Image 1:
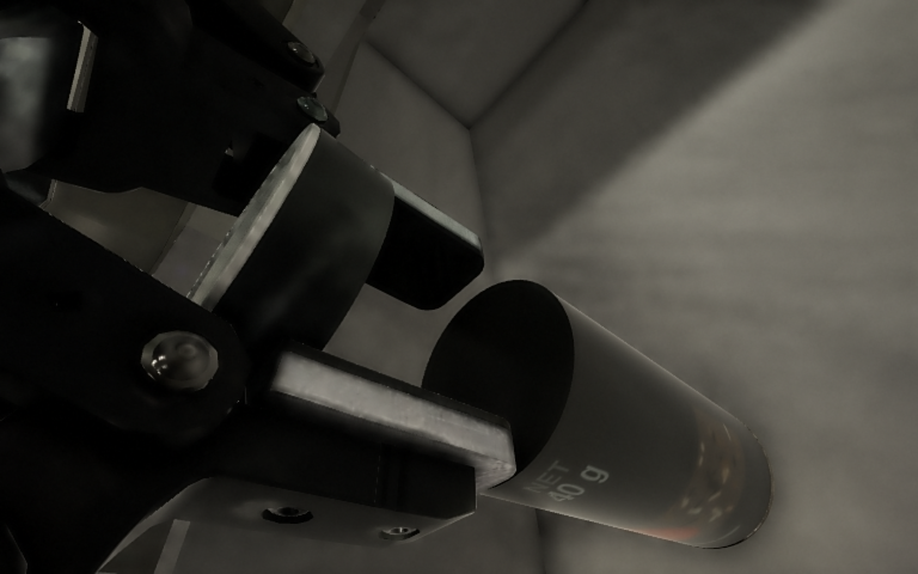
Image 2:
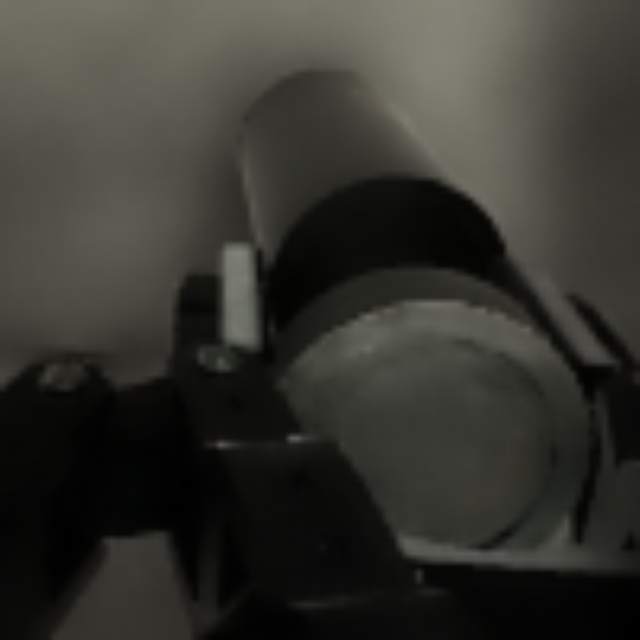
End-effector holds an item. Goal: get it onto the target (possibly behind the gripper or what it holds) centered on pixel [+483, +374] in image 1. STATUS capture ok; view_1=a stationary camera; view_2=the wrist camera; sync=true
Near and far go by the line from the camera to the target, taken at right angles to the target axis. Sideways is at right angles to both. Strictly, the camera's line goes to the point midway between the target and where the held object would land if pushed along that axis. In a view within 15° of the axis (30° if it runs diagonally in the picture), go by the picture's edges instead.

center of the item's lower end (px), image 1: [312, 285]
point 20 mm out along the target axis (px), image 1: [397, 334]
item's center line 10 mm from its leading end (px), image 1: [250, 251]
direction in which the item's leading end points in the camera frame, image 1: [0.71, 0.49, 0.51]
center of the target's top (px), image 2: [388, 289]
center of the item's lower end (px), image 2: [406, 406]
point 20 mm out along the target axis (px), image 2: [413, 343]
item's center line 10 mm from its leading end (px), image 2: [419, 443]
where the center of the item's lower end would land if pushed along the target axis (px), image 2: [364, 299]
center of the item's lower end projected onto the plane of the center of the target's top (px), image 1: [474, 362]
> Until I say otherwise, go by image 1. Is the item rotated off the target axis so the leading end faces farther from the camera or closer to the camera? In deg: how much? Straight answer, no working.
farther, 0.4 degrees
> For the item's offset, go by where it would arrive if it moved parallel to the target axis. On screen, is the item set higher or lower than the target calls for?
higher
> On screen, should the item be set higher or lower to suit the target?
lower
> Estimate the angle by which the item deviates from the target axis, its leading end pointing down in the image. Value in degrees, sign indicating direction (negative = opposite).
3.4
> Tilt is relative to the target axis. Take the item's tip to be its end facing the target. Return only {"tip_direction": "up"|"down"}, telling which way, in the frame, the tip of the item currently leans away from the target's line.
{"tip_direction": "down"}
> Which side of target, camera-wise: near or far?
Far.
